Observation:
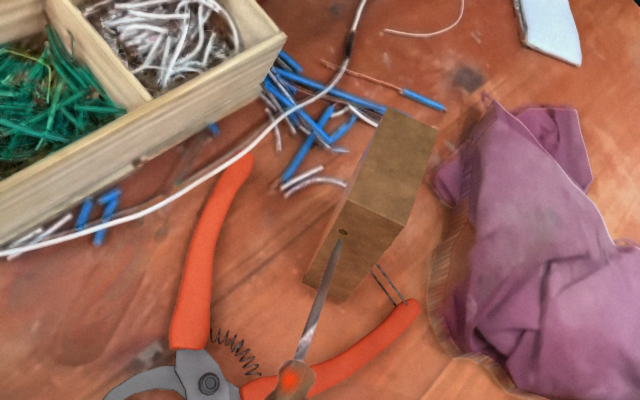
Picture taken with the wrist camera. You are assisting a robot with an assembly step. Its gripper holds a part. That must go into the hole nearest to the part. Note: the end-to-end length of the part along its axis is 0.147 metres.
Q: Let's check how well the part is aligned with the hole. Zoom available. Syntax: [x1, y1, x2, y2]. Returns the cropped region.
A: [290, 190, 400, 300]
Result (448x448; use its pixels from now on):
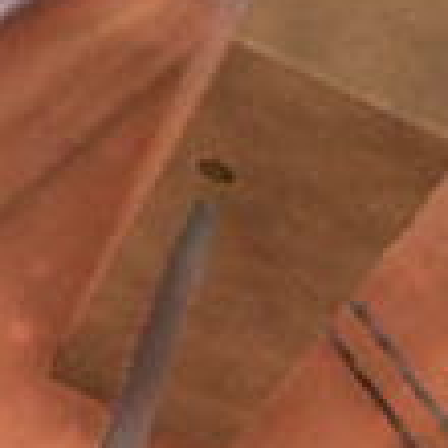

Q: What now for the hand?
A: Swing the part's rear end 3 degrees left and 9 degrees away from the camera, pivoting on its leading end. Move the part 3.4 mm away from the camera. Then guide it straight in.
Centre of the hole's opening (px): [215, 171]
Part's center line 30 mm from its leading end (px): [133, 414]
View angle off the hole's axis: 59 degrees
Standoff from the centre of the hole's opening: 6.9 mm
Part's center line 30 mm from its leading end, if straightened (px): [110, 427]
